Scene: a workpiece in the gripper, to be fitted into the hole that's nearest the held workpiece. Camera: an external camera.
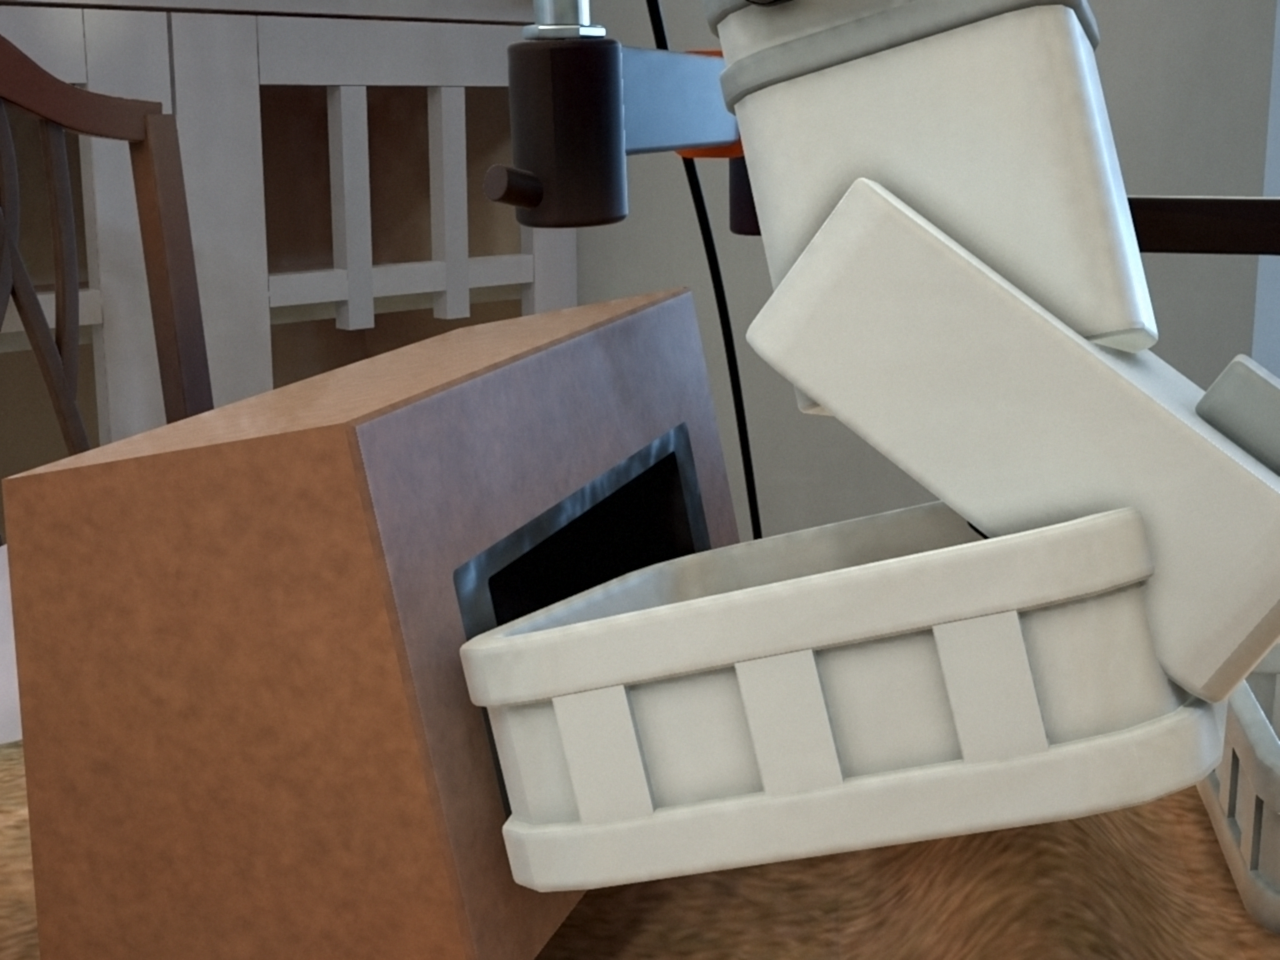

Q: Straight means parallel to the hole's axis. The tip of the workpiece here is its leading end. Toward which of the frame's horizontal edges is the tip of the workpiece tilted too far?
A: Toward the bottom edge
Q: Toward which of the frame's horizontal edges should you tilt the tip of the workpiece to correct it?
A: Toward the top edge
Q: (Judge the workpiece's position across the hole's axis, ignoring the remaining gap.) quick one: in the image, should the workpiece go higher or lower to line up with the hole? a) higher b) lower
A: a
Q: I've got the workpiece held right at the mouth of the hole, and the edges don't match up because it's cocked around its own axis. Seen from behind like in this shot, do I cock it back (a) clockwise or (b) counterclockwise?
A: b
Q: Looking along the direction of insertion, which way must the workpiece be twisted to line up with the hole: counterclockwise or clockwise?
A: counterclockwise
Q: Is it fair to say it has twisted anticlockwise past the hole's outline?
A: No
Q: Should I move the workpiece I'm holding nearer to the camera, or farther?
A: I should move it farther.
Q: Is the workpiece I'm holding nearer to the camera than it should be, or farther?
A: It's nearer than it should be.
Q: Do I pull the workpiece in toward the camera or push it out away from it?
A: Push it out away from the camera, 27.3 mm.
